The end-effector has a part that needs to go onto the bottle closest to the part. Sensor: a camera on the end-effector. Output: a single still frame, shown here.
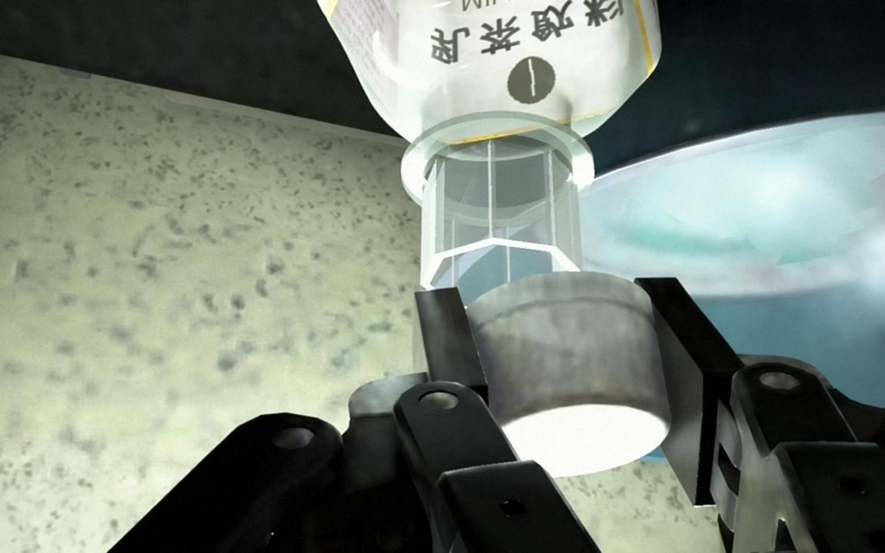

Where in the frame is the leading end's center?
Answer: [553, 317]
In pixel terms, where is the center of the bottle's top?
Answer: [501, 280]
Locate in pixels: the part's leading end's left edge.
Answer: [456, 327]
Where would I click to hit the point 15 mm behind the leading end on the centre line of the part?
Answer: [566, 402]
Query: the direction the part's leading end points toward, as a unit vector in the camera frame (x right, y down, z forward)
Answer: [-0.08, -0.87, 0.49]
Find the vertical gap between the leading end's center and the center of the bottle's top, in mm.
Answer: 6
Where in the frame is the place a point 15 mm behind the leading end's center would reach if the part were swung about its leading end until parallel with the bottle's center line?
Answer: [557, 403]
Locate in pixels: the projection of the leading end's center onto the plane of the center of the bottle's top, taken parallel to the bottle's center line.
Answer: [552, 287]
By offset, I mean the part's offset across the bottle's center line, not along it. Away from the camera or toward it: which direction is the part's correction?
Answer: Toward the camera.
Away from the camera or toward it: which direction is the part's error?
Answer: Away from the camera.
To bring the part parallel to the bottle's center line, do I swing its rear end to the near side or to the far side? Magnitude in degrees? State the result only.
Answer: 0 deg
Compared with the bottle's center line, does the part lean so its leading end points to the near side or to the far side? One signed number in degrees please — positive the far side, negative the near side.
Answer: 0
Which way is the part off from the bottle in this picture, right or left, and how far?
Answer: Right, 8 mm
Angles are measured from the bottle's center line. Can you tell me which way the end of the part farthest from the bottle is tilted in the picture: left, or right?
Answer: Right
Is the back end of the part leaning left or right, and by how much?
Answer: Right, 5°
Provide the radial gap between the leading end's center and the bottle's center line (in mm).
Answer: 9
